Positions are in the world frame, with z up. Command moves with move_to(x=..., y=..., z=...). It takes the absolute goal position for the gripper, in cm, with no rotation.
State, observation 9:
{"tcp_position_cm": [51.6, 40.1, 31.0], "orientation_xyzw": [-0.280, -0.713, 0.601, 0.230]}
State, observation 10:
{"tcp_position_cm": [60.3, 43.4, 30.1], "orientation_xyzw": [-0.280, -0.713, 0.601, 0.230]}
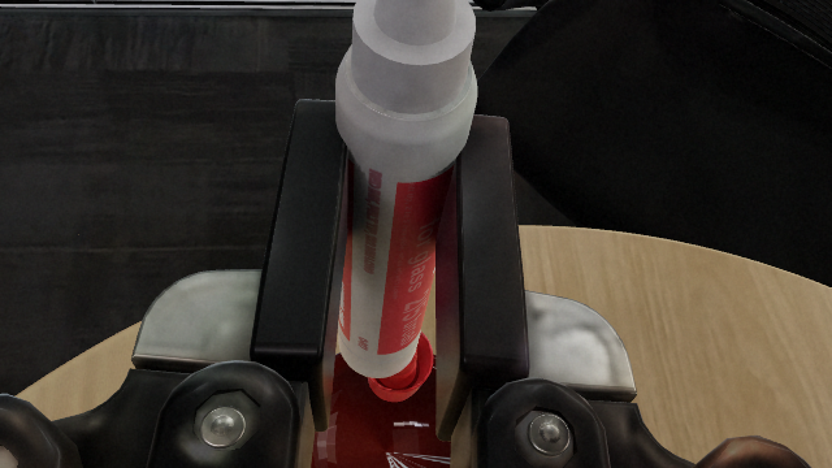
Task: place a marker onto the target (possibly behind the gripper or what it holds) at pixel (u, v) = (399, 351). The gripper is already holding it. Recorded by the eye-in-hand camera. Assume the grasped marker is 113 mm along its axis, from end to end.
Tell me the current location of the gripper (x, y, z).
[60.3, 43.4, 30.1]
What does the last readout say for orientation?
[-0.280, -0.713, 0.601, 0.230]
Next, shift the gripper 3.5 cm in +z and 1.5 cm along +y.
move_to(x=60.3, y=44.9, z=33.6)
